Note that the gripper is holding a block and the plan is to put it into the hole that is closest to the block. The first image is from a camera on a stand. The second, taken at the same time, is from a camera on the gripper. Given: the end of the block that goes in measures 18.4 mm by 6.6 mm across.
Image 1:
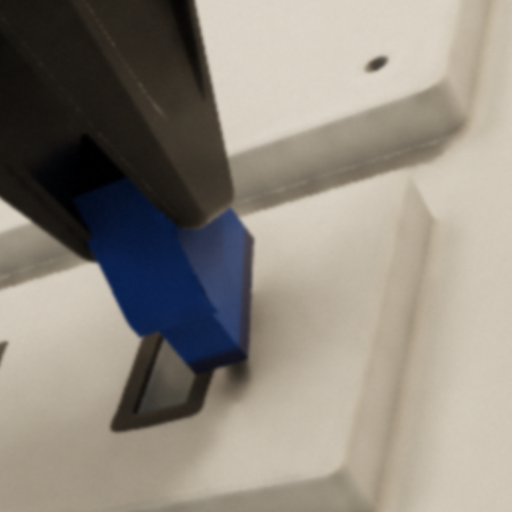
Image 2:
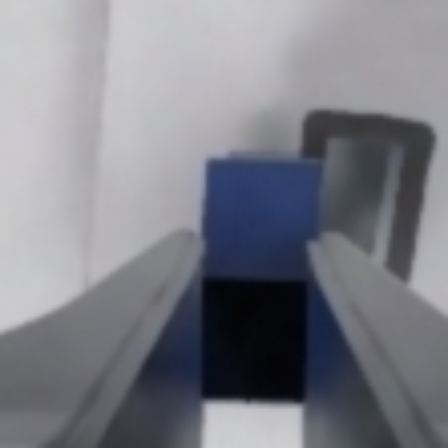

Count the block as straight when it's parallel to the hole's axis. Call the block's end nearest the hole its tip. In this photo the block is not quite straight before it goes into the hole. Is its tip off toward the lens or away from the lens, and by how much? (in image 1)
Away from the lens, 9°
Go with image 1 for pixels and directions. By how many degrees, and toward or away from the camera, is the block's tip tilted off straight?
9 degrees, away from the camera.
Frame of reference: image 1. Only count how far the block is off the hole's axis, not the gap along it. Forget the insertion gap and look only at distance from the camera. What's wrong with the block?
Too close to the camera.
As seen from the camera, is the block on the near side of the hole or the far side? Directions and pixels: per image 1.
near
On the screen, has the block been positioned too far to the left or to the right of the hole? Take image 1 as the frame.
It has been positioned too far to the right.
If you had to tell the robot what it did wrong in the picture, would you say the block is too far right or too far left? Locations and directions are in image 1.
I'd say it's too far right.
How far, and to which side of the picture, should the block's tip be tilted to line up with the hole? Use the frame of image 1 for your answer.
4° to the left
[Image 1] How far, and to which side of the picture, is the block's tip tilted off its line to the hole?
4° to the right
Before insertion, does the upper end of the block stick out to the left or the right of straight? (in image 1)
left
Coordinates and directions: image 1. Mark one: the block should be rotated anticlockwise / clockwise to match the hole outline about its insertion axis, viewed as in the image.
clockwise
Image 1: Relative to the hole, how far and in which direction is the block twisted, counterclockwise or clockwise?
It's twisted 6° counterclockwise.
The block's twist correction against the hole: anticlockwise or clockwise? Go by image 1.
The twist correction is clockwise.
